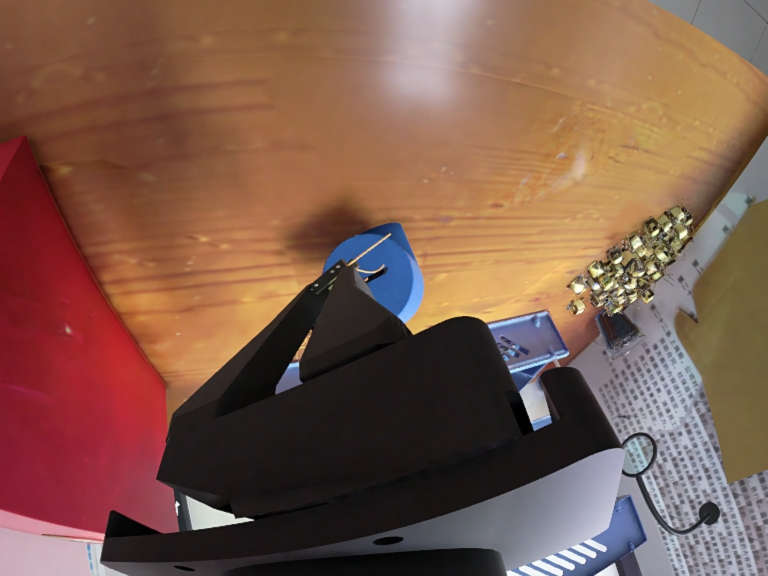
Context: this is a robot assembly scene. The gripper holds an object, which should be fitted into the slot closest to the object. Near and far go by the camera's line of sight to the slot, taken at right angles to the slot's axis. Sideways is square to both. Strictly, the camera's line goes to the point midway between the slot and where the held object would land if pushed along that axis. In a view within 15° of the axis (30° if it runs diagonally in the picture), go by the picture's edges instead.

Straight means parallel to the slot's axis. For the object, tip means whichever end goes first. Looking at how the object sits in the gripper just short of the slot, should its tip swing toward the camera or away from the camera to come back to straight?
Its tip should swing 9° toward the camera.
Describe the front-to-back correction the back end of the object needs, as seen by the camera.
Leaning away from the camera
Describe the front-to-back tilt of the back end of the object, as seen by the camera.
Leaning toward the camera
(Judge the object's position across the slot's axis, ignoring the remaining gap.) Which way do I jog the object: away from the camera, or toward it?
away
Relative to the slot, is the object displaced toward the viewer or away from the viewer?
Toward the viewer
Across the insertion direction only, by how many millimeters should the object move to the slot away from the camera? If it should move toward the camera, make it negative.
+8.0 mm
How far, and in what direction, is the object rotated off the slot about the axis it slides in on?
11 degrees counterclockwise
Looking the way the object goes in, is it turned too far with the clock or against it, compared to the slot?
Against it
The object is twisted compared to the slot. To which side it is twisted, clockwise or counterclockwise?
Counterclockwise
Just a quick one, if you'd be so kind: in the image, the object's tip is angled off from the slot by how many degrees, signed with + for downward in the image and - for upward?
-9°
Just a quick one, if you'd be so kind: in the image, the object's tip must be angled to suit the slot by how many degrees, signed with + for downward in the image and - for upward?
+9°
